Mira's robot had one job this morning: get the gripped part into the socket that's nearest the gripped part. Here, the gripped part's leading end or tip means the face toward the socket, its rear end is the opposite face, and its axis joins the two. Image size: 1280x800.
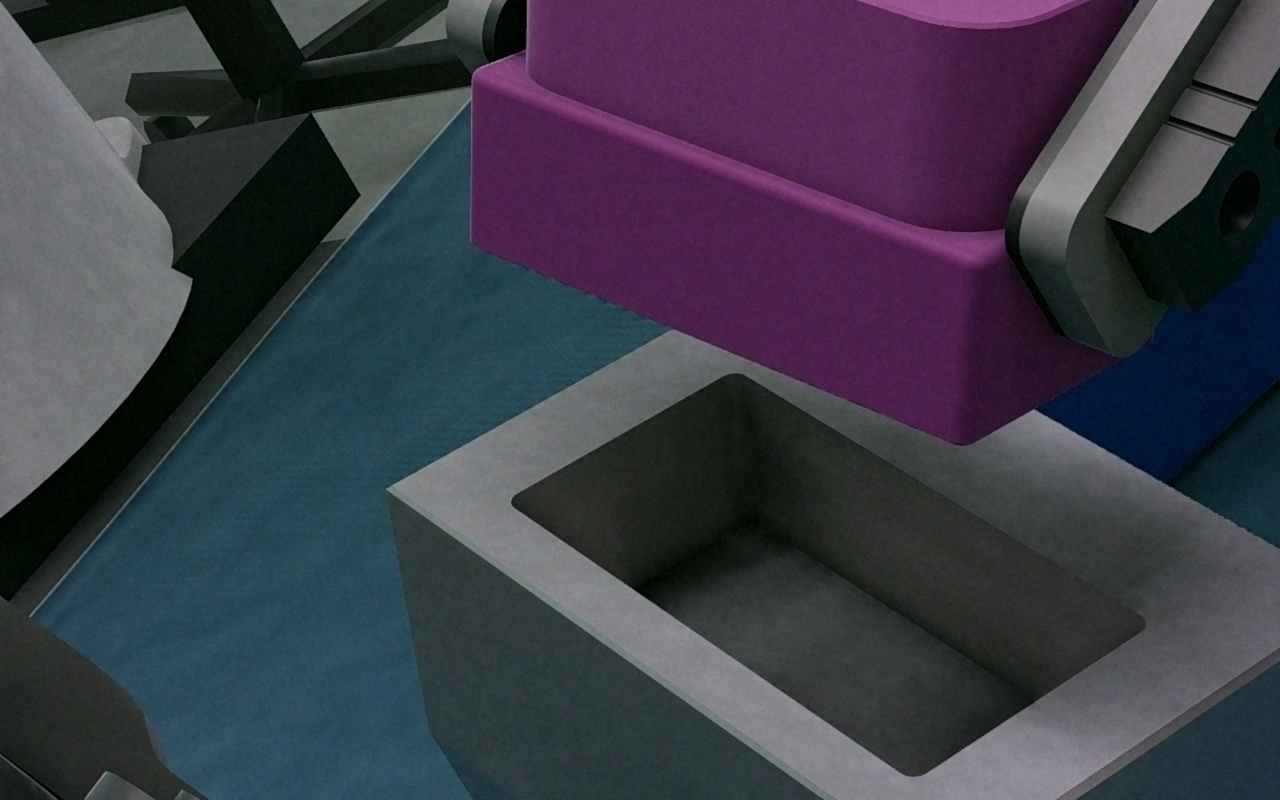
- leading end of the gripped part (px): [804, 292]
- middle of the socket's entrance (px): [817, 559]
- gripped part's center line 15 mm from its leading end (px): [811, 151]
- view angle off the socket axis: 52°
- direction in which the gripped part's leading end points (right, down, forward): [-0.03, 0.89, 0.46]
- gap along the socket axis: 32.4 mm
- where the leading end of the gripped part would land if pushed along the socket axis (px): [828, 551]
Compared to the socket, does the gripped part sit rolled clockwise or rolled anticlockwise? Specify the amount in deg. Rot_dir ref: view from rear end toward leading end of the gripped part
anticlockwise, 10°
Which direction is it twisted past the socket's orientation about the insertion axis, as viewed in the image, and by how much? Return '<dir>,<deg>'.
counterclockwise,10
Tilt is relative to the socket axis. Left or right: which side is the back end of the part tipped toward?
Right
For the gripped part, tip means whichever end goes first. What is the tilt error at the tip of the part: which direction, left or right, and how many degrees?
Left, 8°
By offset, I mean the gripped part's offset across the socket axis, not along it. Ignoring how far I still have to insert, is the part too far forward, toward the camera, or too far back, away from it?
It's too far back.
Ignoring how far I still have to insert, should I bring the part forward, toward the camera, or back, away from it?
I should bring it forward.
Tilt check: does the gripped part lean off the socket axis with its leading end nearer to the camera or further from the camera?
nearer
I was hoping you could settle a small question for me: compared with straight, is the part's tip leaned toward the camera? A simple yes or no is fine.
Yes
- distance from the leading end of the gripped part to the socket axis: 1.7 mm
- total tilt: 11°
